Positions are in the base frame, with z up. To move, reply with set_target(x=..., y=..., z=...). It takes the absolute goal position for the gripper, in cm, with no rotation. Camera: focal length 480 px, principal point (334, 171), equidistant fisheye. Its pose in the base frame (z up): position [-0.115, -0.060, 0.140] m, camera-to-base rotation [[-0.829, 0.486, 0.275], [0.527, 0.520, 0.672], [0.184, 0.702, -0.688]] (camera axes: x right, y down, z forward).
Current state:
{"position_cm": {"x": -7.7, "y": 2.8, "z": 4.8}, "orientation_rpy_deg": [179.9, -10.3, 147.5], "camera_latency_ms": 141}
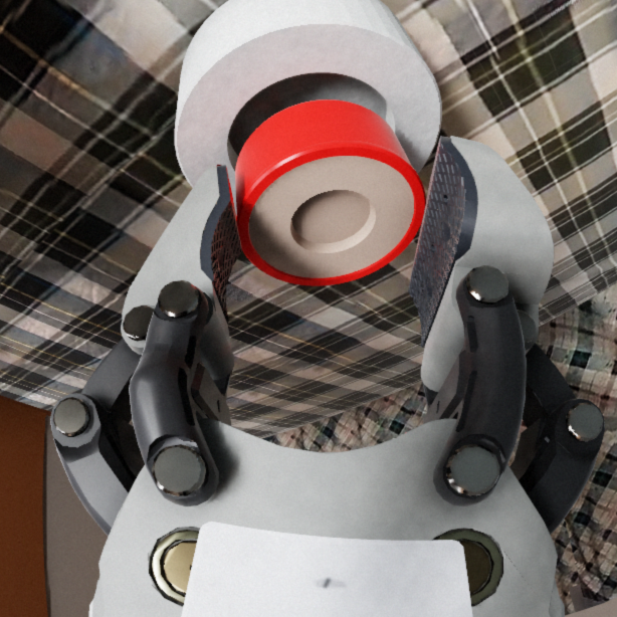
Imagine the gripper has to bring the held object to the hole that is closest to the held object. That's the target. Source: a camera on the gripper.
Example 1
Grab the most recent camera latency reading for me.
141 ms
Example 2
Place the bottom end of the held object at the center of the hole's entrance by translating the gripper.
set_target(x=-7.9, y=2.3, z=4.2)
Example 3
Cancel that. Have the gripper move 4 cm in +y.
set_target(x=-7.7, y=6.8, z=4.8)
